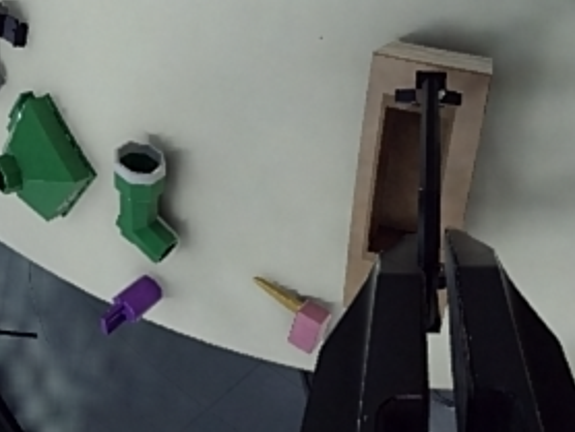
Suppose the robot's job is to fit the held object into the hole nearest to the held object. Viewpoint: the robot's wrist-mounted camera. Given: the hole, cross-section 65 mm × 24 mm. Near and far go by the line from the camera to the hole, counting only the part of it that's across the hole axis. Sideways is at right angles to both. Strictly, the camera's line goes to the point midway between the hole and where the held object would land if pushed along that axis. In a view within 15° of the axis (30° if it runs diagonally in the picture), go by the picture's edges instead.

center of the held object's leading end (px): [425, 185]
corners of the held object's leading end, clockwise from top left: [410, 94], [445, 96], [441, 272], [406, 271]
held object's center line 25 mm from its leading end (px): [426, 193]
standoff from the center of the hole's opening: 19.6 mm
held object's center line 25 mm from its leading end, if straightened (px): [413, 219]
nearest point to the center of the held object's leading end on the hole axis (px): [395, 212]
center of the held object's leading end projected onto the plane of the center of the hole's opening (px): [432, 164]
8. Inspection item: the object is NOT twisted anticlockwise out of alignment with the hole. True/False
False
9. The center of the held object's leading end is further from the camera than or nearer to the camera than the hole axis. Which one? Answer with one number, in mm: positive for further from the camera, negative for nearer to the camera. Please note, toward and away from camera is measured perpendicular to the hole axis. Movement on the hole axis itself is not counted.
-14.5
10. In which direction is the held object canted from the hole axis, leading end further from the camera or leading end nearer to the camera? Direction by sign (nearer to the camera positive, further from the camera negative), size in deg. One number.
-21
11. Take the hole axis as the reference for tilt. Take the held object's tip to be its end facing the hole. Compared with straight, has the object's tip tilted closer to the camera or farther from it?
Farther from the camera.
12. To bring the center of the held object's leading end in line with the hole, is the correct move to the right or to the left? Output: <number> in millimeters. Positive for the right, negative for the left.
-6.0
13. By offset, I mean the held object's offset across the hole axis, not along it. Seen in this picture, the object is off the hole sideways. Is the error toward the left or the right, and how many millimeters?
Toward the right, 6.0 mm
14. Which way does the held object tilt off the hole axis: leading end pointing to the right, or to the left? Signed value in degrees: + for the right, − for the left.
-1
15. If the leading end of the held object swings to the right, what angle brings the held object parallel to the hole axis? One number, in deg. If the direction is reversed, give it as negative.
+1
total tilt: 21 degrees
